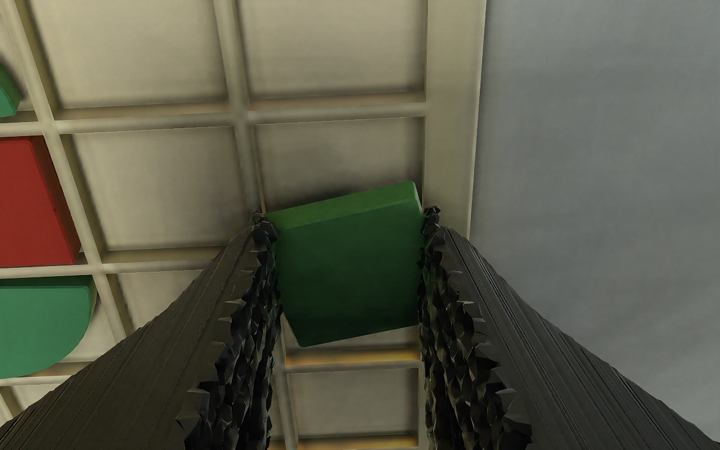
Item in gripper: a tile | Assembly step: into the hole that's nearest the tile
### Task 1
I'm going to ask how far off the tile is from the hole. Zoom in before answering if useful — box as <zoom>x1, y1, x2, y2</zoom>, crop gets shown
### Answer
<zoom>150, 50, 550, 450</zoom>
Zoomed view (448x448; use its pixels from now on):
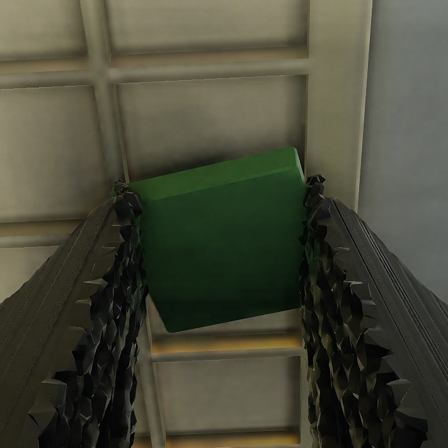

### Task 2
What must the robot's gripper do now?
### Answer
Twist the tile 13° clockwise, as seen from its tail end. Move the tile 2 mm left and 6 mm towards the camera. Then push it straight in.

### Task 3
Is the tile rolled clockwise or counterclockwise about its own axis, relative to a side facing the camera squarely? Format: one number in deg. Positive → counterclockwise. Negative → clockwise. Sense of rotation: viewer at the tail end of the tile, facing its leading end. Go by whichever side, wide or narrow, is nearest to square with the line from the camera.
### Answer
15

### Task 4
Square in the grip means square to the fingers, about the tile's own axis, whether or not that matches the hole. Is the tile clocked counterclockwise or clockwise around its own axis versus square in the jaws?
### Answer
Counterclockwise
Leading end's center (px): (226, 234)
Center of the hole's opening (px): (214, 157)
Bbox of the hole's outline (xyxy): [109, 73, 309, 231]
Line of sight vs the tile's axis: 42°
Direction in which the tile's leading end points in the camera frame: [-0.02, -0.63, 0.78]
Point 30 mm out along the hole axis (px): (213, 307)
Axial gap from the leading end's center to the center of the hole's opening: 10 mm
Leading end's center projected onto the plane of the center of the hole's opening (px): (226, 189)
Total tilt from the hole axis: 0°
